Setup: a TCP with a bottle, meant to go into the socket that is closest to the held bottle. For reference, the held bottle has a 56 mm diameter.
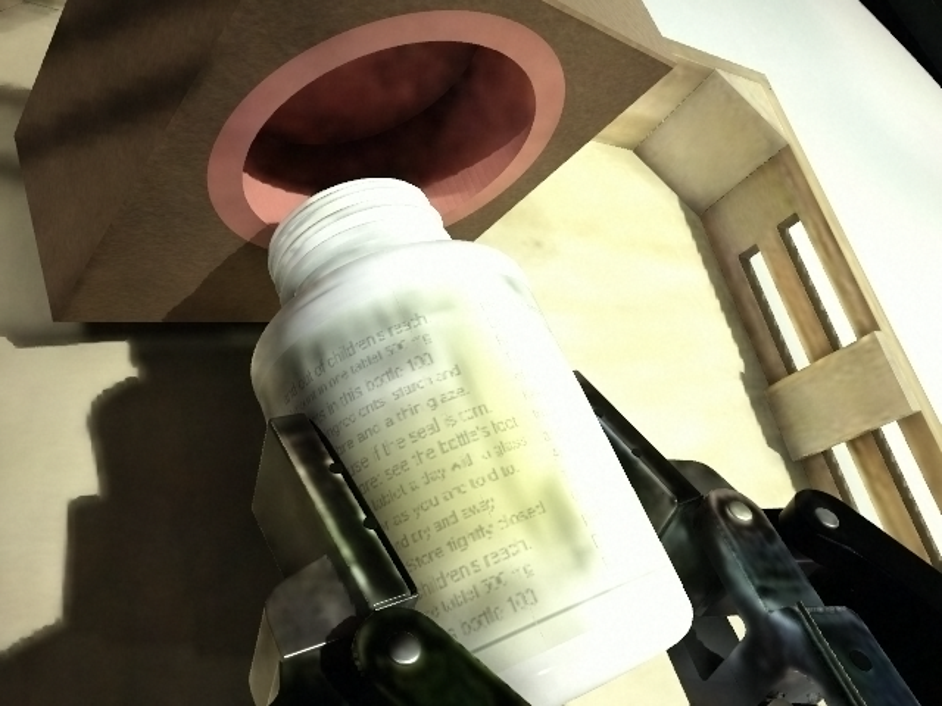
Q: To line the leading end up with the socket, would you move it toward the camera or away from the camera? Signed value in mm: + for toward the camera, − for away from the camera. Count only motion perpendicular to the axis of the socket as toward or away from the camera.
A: +17
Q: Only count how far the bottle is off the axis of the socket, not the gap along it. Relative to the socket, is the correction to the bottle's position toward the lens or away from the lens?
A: Toward the lens
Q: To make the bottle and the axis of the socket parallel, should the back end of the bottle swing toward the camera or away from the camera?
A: Away
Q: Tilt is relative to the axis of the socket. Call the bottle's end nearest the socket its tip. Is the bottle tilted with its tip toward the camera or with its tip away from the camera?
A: It's tilted 4° with its tip away from the camera.
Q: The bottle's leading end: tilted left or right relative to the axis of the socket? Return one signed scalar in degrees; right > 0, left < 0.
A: -3
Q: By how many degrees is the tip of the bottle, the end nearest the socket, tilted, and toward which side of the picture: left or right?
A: 3° to the left
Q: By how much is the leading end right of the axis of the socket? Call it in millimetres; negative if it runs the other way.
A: -13
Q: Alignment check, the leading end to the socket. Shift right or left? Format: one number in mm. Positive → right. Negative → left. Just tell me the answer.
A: +13
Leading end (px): (351, 233)
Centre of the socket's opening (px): (395, 157)
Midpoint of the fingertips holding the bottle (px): (419, 417)
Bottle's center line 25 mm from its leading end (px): (394, 334)
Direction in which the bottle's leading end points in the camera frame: [-0.39, -0.85, 0.36]
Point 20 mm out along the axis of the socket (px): (431, 247)
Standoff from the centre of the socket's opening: 2 mm
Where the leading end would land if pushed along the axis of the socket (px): (348, 223)
